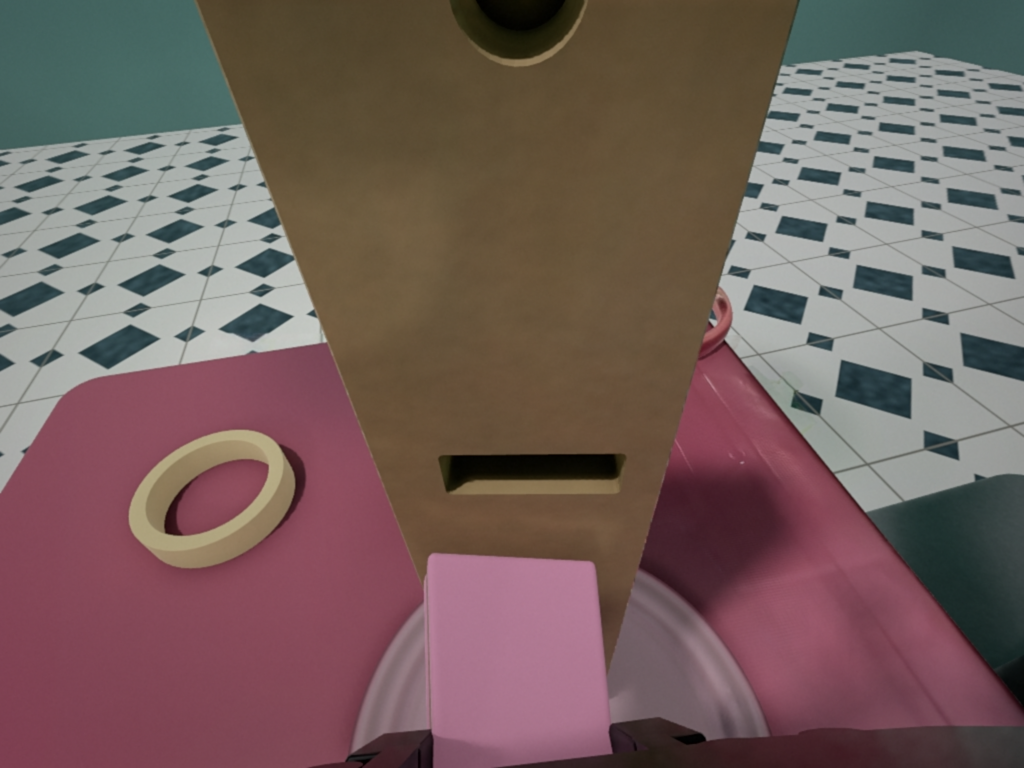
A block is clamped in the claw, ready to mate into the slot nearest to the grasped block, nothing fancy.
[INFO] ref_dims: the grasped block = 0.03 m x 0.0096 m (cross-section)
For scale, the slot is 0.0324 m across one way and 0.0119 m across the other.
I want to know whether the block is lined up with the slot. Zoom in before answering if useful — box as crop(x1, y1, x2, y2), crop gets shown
crop(260, 318, 710, 768)
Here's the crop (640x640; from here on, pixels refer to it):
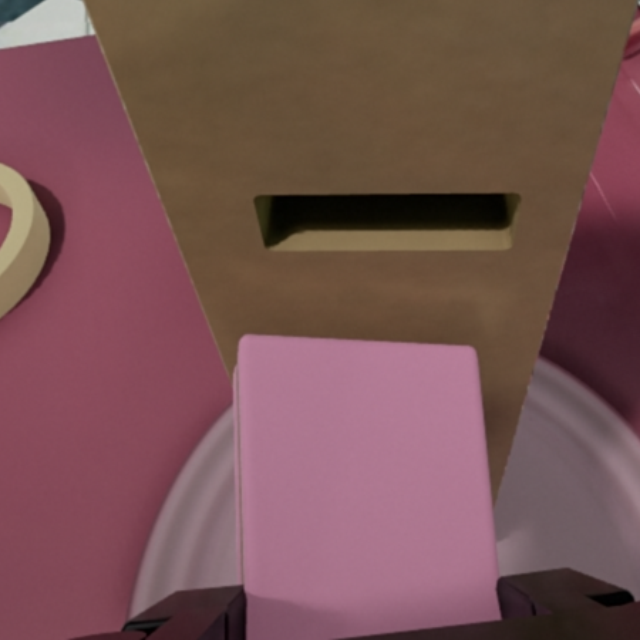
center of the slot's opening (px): [386, 223]
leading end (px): [354, 355]
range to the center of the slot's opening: 9.0 cm
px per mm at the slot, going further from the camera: 4.7
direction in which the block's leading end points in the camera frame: [-0.05, -0.67, 0.75]
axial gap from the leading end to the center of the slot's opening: 10.5 mm
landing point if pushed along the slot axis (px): [356, 282]
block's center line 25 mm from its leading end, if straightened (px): [348, 588]
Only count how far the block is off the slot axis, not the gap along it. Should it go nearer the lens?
Yes
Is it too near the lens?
No
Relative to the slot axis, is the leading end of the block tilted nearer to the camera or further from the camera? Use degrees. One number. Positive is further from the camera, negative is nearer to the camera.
2
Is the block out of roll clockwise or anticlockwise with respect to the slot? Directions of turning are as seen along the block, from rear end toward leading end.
clockwise
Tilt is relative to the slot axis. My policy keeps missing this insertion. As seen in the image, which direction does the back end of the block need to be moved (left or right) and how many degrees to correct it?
Left, 4 degrees
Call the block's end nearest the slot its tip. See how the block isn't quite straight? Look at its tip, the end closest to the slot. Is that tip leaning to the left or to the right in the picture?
Left
